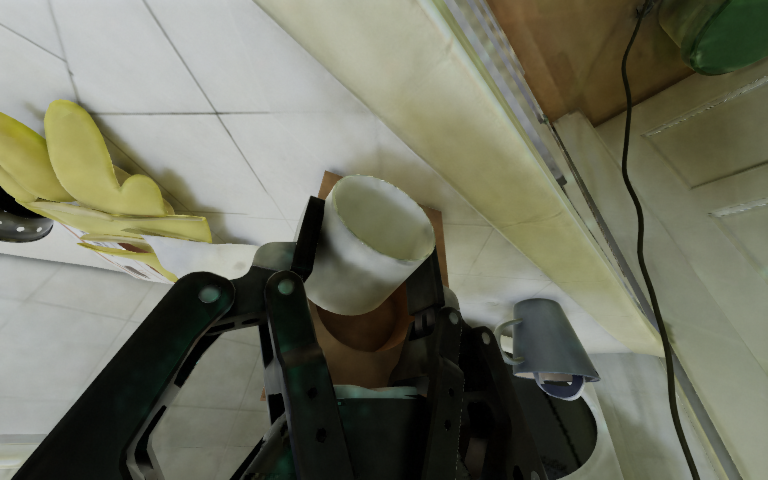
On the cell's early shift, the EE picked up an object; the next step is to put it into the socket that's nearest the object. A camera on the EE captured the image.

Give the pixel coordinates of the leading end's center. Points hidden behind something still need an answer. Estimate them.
[343, 269]

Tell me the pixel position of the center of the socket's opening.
[370, 297]

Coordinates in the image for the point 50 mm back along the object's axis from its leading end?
[386, 219]

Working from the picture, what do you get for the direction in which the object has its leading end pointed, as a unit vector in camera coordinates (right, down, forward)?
[-0.50, 0.55, 0.67]

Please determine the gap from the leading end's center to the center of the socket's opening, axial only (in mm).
6.9 mm

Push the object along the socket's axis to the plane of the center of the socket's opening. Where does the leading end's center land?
[341, 273]

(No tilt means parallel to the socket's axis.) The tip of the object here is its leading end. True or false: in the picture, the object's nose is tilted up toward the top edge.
False

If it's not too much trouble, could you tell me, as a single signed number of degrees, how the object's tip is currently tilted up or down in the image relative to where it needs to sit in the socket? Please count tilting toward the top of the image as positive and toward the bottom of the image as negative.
-7°

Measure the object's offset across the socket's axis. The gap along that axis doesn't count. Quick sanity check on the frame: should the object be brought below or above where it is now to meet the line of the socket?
Below

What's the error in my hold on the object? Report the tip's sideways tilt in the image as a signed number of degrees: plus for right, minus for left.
-7°

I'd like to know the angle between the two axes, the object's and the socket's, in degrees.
10 deg
